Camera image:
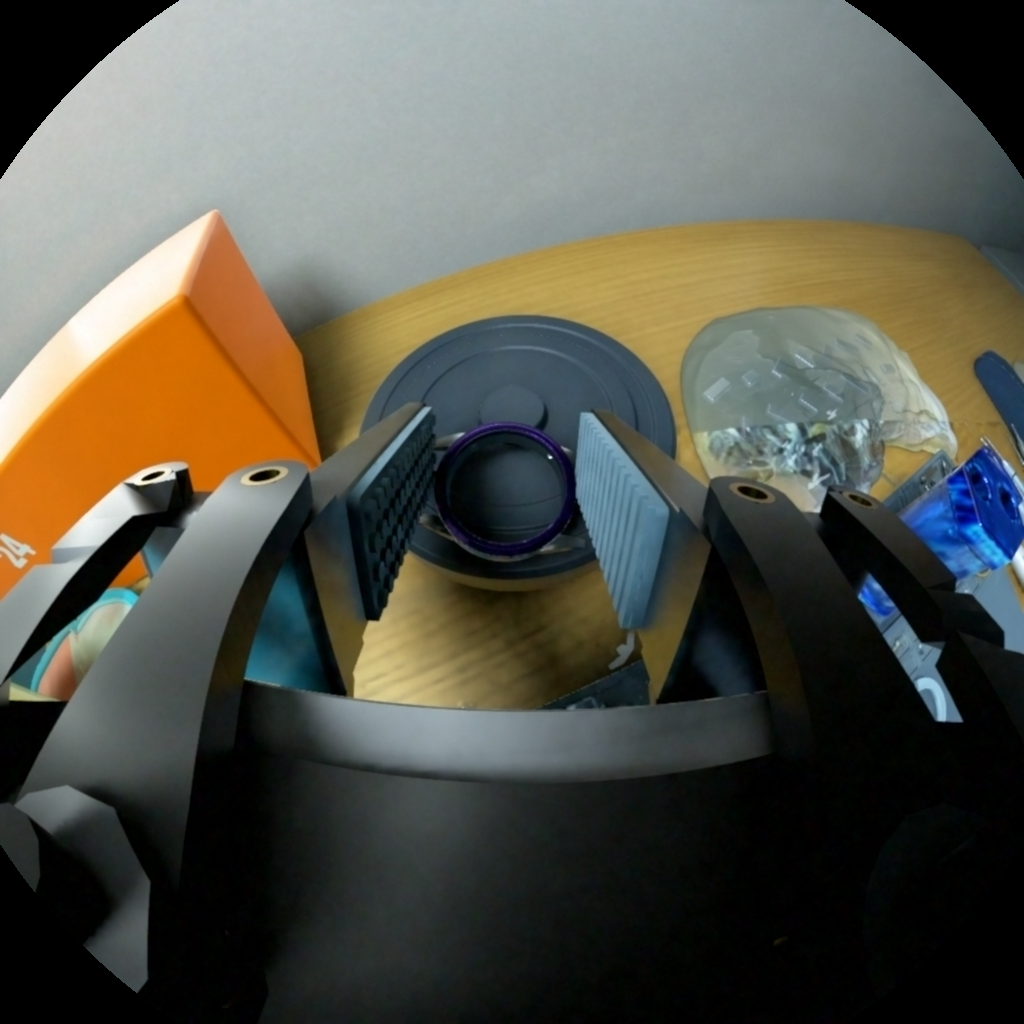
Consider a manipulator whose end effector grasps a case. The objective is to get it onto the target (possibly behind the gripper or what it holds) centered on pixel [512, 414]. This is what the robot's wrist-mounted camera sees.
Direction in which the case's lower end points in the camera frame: [-0.03, 0.27, 0.96]
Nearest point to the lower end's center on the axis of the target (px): (510, 402)
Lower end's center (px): (505, 495)
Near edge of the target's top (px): (539, 572)
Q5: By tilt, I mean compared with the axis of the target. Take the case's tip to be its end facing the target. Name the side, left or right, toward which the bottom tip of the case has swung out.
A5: left
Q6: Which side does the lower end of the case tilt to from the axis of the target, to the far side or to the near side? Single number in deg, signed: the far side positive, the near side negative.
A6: 10
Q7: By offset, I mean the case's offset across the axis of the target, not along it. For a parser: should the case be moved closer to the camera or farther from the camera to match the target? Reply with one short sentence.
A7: It should be moved farther from the camera.
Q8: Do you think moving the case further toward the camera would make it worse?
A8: Yes
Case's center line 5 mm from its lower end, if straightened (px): (503, 486)
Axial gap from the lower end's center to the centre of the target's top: 6.3 mm
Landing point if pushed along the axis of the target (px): (507, 504)
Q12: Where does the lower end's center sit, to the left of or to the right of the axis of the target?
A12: Left
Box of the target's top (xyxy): [357, 313, 676, 574]
